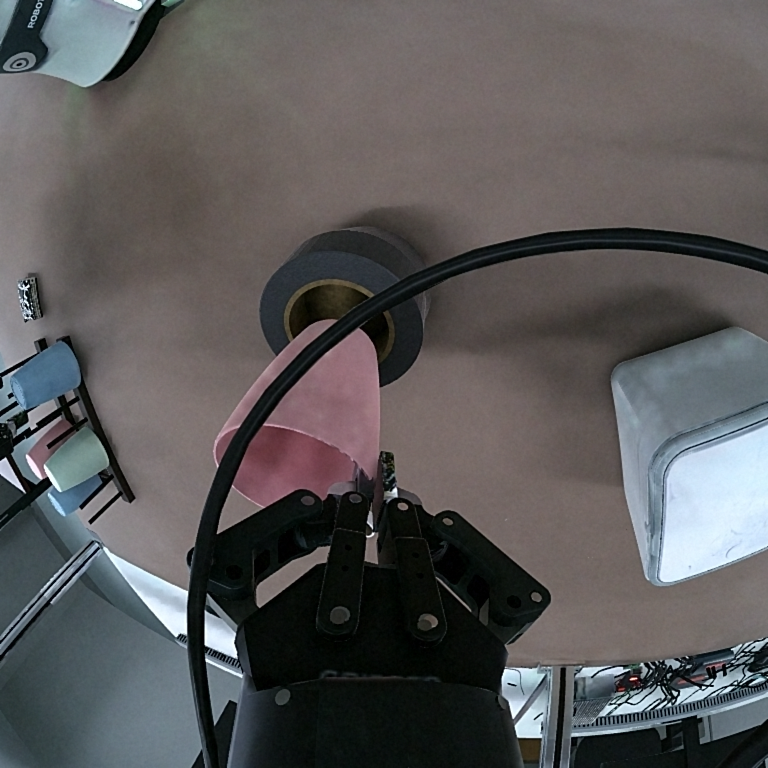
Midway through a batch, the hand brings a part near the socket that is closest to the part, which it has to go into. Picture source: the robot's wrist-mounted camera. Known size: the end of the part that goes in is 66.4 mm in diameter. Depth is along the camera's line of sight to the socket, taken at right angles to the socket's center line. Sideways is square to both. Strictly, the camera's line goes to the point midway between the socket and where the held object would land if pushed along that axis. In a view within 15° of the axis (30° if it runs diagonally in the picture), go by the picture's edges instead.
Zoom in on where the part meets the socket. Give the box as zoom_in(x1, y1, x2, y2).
zoom_in(140, 240, 460, 560)
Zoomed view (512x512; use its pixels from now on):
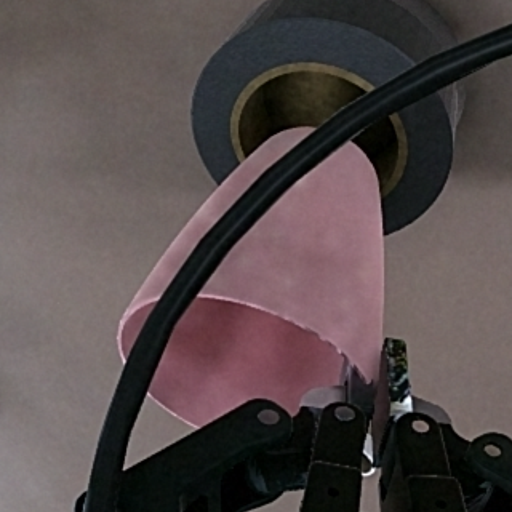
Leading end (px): (315, 179)
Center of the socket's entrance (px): (316, 144)
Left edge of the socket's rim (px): (240, 114)
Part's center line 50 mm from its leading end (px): (284, 262)
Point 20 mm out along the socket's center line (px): (304, 173)
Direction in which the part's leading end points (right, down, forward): [0.13, -0.65, 0.75]
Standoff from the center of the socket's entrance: 4.0 mm
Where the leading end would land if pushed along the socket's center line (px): (317, 173)

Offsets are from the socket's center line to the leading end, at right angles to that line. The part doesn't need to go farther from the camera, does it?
No, it doesn't.

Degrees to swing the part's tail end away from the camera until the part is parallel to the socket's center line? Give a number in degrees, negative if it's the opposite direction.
1

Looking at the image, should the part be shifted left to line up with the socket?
Yes
